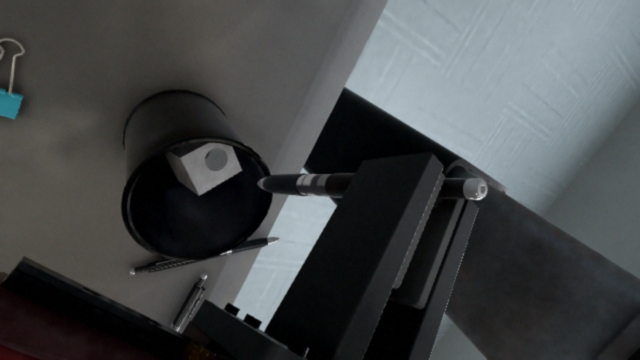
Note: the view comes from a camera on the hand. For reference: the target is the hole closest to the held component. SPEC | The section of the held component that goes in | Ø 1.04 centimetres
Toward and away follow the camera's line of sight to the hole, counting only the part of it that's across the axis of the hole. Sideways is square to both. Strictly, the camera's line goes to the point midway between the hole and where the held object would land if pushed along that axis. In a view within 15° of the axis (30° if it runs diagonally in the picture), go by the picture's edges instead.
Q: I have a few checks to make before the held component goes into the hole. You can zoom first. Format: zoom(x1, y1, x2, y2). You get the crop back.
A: zoom(200, 110, 320, 230)
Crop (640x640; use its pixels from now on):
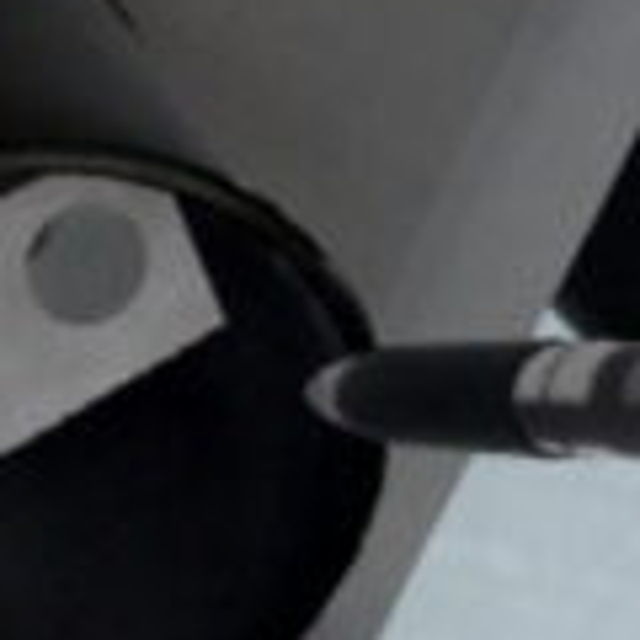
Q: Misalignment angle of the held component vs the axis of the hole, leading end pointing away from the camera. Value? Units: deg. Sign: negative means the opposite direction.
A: +13.2
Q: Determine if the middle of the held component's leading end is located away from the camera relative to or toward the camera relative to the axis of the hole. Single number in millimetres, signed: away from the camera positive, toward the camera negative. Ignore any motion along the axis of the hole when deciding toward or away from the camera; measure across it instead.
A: +10
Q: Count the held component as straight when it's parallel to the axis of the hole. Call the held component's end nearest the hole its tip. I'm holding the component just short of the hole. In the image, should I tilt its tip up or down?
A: Up
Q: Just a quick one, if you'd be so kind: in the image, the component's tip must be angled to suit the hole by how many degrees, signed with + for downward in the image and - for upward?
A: -11.0°
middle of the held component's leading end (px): (314, 392)
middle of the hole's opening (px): (88, 264)
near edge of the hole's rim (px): (35, 235)
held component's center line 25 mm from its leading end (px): (419, 395)
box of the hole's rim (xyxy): [26, 200, 147, 326]
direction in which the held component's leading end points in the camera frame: [-0.56, 0.00, 0.83]
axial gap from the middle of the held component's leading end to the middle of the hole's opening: 41 mm
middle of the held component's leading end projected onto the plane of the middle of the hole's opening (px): (146, 302)
